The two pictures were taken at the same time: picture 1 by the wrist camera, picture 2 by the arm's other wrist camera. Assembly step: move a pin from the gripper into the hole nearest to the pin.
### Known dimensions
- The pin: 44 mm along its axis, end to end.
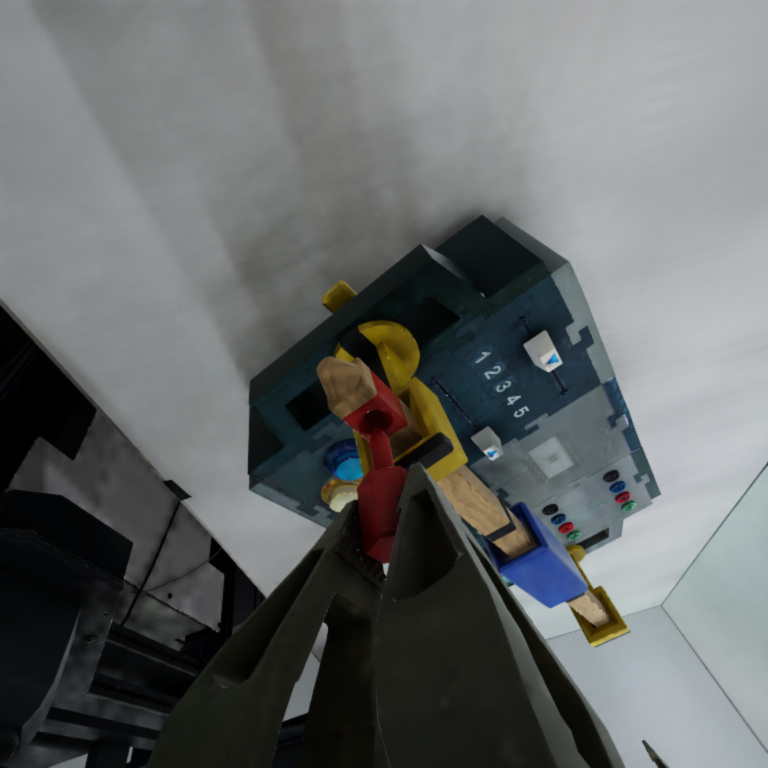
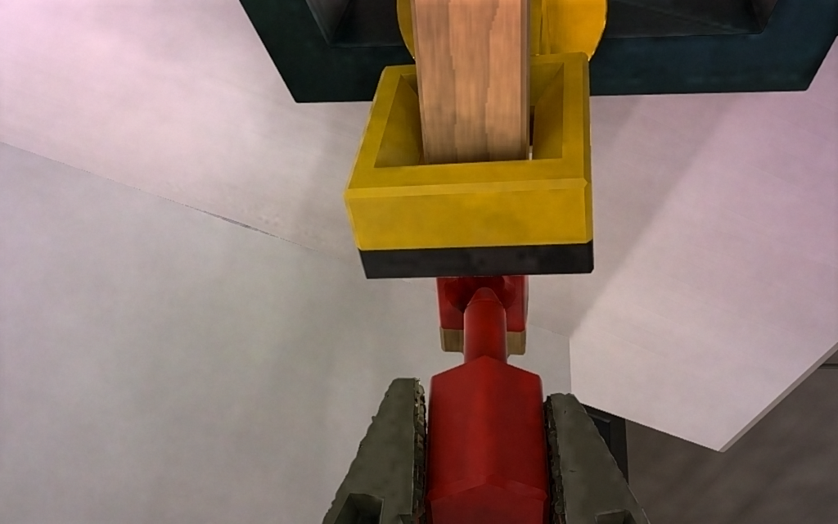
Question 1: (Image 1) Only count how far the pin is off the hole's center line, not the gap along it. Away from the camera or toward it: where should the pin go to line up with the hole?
Toward it

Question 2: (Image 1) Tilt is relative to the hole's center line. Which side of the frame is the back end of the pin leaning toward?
Left
